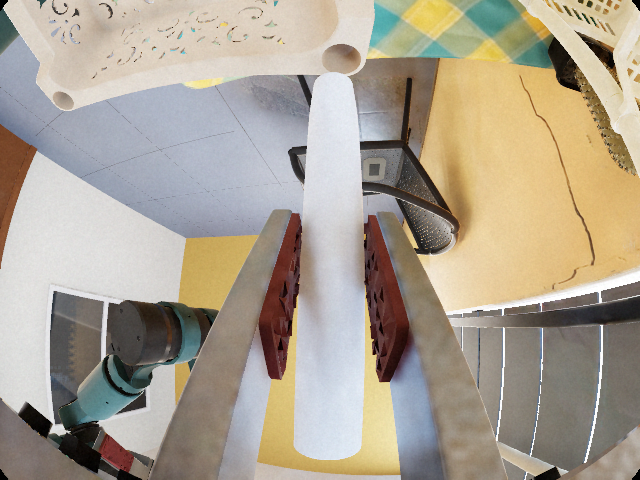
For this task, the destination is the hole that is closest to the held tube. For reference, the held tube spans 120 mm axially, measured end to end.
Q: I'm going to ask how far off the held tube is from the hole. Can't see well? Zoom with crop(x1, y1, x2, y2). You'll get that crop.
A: crop(200, 0, 450, 250)
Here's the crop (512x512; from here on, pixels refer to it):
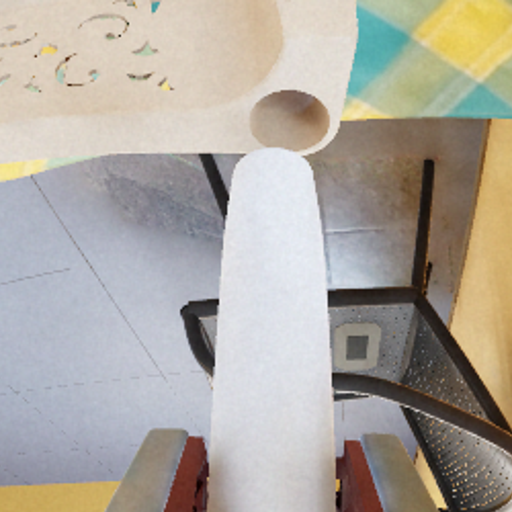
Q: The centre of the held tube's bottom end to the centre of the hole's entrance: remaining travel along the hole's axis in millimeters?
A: 13.6 mm
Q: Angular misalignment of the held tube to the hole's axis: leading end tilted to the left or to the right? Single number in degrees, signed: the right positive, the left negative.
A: 0
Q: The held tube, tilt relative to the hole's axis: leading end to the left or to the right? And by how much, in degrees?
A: 0 deg
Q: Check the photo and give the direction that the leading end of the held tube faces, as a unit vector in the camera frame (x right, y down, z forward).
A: [0.03, -0.95, 0.30]
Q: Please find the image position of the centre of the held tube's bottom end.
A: (273, 176)
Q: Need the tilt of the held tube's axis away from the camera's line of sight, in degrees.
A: 40
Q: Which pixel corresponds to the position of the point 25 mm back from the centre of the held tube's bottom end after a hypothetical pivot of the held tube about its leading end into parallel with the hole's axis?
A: (273, 272)
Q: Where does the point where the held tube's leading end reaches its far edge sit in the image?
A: (274, 204)
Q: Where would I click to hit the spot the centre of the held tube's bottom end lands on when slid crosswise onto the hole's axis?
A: (291, 161)
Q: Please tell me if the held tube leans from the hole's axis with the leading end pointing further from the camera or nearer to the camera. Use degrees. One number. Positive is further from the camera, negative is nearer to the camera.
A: 0
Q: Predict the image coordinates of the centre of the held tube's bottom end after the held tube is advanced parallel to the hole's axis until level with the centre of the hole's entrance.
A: (272, 136)
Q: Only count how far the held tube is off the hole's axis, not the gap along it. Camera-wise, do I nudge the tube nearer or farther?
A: nearer
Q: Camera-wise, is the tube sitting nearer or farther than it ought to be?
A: farther
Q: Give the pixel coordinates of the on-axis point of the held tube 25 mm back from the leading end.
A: (273, 272)
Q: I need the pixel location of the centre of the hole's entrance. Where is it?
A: (289, 121)
